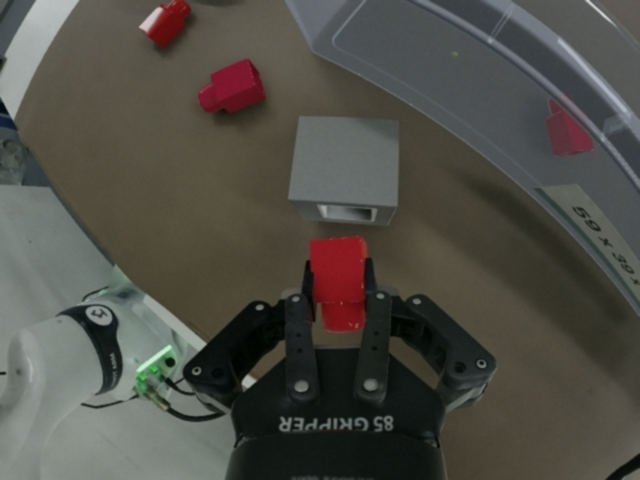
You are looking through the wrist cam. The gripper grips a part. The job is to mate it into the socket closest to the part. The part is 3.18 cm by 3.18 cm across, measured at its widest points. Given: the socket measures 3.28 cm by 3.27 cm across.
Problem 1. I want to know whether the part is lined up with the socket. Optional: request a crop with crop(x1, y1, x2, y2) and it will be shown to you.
crop(230, 140, 450, 360)
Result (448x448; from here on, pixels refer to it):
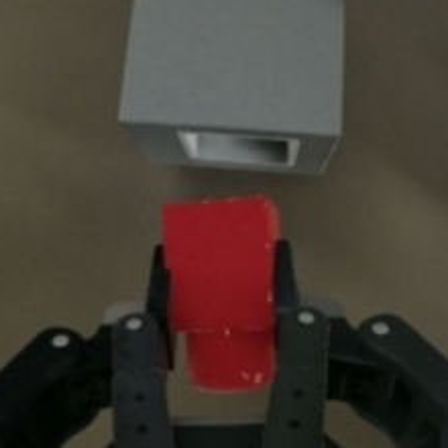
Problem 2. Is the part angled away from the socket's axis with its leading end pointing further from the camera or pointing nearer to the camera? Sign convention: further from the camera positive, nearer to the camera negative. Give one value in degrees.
2
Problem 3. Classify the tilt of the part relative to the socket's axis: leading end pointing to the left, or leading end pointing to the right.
left
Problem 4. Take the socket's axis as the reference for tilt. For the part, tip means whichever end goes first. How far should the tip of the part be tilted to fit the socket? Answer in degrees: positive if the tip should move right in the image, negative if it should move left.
+8°
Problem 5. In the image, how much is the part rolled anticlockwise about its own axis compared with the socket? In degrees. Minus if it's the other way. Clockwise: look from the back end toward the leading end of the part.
8
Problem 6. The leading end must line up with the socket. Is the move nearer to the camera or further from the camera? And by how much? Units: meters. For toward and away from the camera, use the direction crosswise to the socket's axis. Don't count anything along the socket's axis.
Unclear from this view: probably between 0.0020 m nearer and 0.0100 m further. A closer look or another angle would help.
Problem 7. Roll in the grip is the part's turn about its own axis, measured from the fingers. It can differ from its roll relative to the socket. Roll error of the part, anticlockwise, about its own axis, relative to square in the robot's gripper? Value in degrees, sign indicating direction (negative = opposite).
9
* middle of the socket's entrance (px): (239, 149)
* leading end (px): (223, 207)
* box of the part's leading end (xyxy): [160, 194, 278, 218]
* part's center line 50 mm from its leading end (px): (230, 366)
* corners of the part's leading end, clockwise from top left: (160, 203), (267, 194), (278, 211), (187, 218)
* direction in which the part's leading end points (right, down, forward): [-0.04, -0.98, 0.18]
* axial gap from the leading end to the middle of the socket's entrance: 0.0197 m
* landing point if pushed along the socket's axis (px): (228, 147)
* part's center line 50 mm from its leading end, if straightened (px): (208, 365)
